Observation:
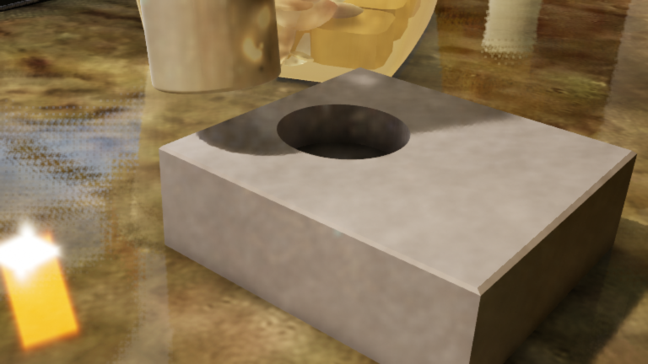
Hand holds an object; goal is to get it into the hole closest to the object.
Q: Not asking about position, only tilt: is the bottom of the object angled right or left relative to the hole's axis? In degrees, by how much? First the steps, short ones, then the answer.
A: Bottom at (217, 80)
10 mm back along its center line: (212, 33)
If it were straight, that would be at (216, 35)
The difference has a component of 5.2 px left
At about 4.8 px/mm, that's 5.2 / 4.8 = 1.1 mm
Its back end leans asin(1.1 / 10) = 6° that way, so its bottom points right
=> right, 6°

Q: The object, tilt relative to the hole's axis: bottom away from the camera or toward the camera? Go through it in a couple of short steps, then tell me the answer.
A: Bottom at (217, 80)
10 mm back along its center line: (212, 33)
If it were straight, that would be at (216, 35)
The difference has a component of 2.4 px away from the camera
At about 1.5 px/mm, that's 2.4 / 1.5 = 1.6 mm
Its back end leans asin(1.6 / 10) = 9° that way, so its bottom points toward the camera
=> toward

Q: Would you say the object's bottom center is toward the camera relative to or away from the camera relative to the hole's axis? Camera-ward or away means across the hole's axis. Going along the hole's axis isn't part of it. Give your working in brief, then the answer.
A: Bottom at (217, 80), hole at (343, 129)
Gap along the axis ≈ 11.9 mm
Pushed straight in, it lands at (218, 130)
Its miss has a component of 3.9 px toward the camera
Scale that way ≈ 1.84 px/mm
Offset = 3.9 / 1.84 = 2.1 mm
=> toward

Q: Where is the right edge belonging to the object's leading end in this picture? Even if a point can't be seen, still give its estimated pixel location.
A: (281, 75)

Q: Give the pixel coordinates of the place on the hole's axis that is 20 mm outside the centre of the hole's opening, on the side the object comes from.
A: (348, 44)

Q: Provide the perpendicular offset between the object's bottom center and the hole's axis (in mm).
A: 28.0 mm

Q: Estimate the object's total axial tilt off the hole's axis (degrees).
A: 11°
